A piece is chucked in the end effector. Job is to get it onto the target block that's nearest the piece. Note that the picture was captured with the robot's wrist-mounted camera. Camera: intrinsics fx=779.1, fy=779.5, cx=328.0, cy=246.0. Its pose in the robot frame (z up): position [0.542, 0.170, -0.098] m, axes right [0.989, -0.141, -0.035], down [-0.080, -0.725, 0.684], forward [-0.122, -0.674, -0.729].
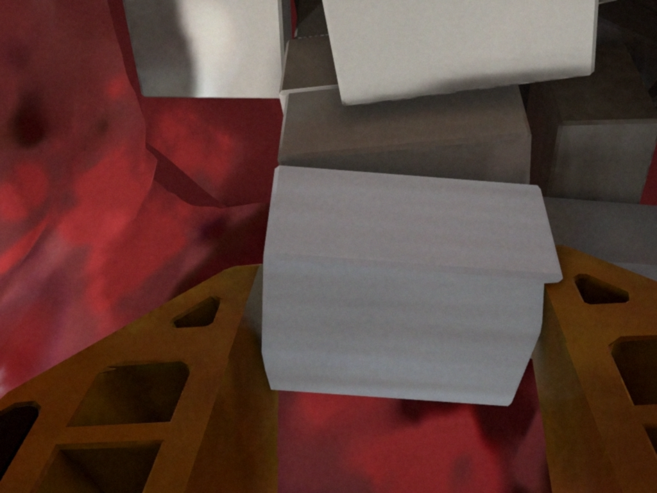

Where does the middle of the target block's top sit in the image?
(408, 219)
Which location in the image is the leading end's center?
(395, 245)
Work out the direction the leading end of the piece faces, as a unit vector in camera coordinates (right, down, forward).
[0.03, -0.70, 0.72]
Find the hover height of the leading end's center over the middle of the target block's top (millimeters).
5.9 mm
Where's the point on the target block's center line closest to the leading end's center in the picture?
(410, 246)
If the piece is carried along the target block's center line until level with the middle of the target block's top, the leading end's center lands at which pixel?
(394, 218)
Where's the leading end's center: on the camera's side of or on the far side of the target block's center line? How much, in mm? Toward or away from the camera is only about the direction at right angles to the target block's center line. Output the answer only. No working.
camera's side, 0.3 mm
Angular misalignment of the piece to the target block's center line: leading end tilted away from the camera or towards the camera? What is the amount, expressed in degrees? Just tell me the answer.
towards, 1°
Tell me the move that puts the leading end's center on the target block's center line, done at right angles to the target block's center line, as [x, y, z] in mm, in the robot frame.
[2.1, -0.4, 0.0]
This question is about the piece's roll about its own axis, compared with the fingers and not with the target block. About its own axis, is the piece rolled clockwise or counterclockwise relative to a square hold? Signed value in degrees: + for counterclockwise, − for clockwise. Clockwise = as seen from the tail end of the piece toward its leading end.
-12
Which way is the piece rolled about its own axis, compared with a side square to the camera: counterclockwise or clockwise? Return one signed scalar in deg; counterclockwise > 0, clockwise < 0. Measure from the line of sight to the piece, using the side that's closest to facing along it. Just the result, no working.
-9
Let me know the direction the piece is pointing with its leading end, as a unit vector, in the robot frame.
[0.00, 0.02, -1.00]
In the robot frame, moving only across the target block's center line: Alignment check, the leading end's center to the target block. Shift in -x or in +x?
+x
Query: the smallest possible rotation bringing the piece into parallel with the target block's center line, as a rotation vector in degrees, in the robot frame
[-1, 0, 0]
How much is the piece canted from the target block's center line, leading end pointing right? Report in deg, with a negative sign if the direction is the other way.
0
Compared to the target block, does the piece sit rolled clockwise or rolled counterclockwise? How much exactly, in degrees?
clockwise, 12°
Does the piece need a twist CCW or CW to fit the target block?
It needs a 12° twist CCW.
